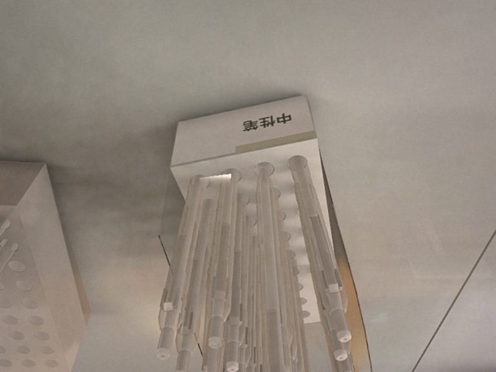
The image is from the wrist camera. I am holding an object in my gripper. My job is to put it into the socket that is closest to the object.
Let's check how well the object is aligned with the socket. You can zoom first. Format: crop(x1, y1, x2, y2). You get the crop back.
crop(210, 120, 310, 220)
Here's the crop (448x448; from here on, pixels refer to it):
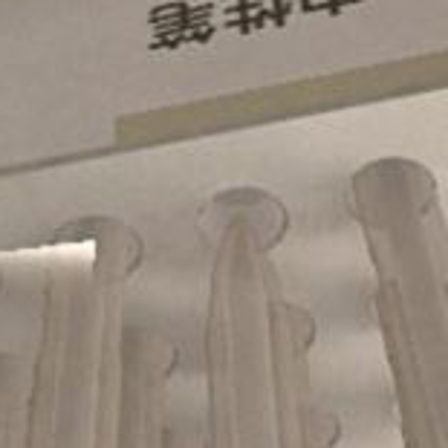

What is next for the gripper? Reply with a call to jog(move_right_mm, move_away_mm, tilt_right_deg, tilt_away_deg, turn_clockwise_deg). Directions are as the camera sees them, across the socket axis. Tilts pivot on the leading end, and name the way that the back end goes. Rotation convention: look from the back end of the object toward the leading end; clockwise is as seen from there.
jog(0.2, 2.7, 0, -1, 0)
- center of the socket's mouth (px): (242,222)
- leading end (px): (239,212)
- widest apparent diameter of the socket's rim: 84 px
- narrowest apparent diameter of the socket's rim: 64 px
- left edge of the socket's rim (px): (200,226)
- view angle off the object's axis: 40°
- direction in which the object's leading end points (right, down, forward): [-0.02, -0.68, 0.73]
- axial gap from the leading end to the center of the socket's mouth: 1.4 mm
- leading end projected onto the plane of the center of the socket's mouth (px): (238,204)
